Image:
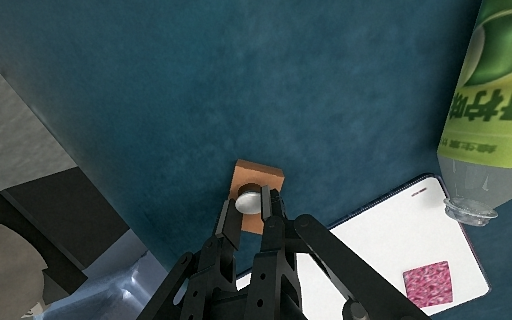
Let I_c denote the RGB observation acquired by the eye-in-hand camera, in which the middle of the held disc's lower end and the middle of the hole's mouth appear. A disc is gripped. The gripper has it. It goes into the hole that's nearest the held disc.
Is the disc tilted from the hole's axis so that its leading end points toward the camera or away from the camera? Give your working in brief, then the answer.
If it were straight, the disc would be seen about 30° from end-on
It's seen about 53° from end-on
Its back end leans 53 - 30 = 23° away from the camera, so its leading end points toward the camera
=> toward
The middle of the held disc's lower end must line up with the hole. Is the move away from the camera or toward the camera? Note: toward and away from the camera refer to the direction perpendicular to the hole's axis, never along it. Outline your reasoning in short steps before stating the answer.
Leading end at (251, 196), hole at (251, 196)
Gap along the axis ≈ 15.0 mm
Pushed straight in, it lands at (251, 189)
Its miss has a component of 7.3 px toward the camera
Scale that way ≈ 0.89 px/mm
Offset = 7.3 / 0.89 = 8.2 mm
=> away
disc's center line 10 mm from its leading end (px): (251, 206)
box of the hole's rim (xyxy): [236, 183, 266, 209]
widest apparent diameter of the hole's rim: 29 px
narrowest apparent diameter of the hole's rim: 26 px
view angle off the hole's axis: 30 degrees
